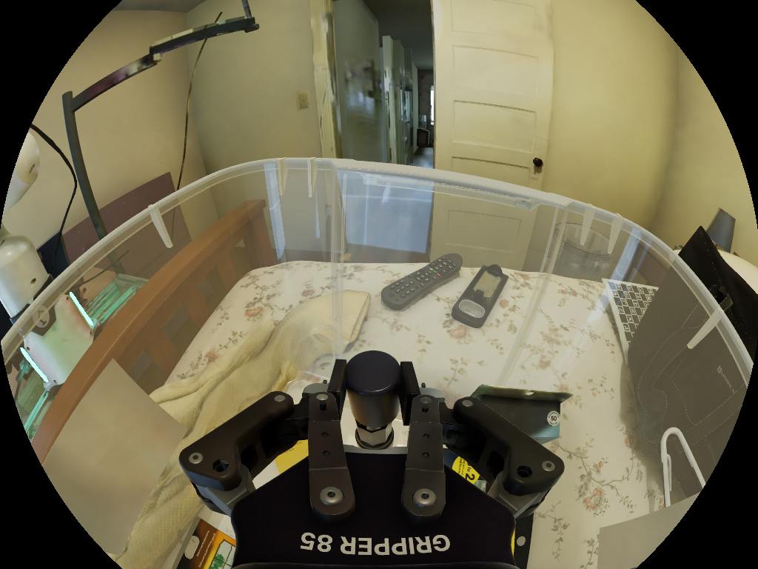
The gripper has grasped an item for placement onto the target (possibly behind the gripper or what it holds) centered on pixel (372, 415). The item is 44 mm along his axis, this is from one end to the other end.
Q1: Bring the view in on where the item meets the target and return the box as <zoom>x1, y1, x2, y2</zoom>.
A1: <zoom>340, 350, 440, 450</zoom>
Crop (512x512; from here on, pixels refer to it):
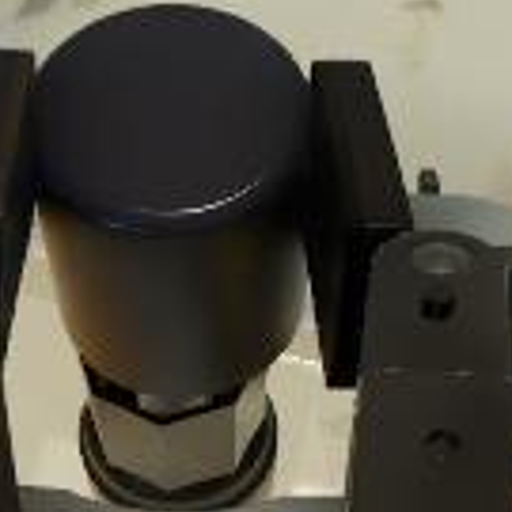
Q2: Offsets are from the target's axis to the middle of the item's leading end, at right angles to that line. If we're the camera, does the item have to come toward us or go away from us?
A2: toward us
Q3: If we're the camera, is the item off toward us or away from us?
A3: away from us
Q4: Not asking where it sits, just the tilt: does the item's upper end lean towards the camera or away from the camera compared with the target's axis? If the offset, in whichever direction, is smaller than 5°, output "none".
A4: none
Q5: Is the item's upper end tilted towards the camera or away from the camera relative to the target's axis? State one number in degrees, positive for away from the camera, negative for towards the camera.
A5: 4
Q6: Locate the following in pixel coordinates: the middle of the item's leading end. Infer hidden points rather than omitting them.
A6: (182, 289)
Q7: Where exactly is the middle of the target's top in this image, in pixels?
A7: (169, 336)
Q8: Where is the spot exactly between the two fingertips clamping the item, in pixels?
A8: (171, 116)
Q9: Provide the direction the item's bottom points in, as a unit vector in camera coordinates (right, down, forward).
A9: [0.03, 0.82, 0.56]
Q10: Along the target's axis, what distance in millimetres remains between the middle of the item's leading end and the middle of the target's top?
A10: 13 mm
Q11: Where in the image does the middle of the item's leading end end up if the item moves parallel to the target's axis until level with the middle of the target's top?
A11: (184, 325)
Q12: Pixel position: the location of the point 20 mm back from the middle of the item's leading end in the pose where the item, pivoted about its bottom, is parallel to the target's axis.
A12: (177, 223)
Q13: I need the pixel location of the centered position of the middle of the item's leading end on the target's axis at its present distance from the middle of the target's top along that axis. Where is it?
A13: (166, 301)
